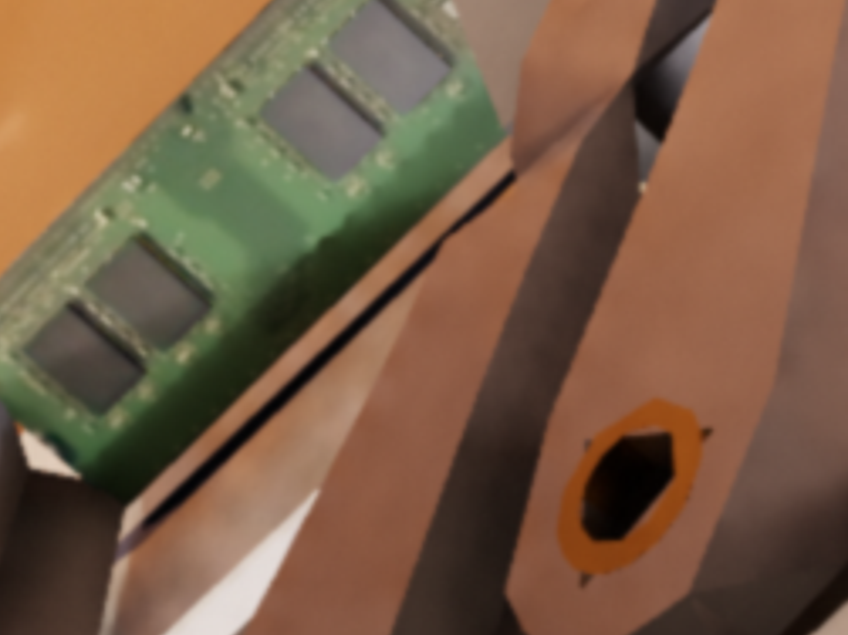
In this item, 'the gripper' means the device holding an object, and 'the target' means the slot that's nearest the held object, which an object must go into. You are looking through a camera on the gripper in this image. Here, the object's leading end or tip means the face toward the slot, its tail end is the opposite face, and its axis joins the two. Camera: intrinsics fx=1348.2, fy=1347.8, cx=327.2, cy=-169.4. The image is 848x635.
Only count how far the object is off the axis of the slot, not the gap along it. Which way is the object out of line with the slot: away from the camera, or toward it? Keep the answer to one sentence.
It is out of line toward the camera.
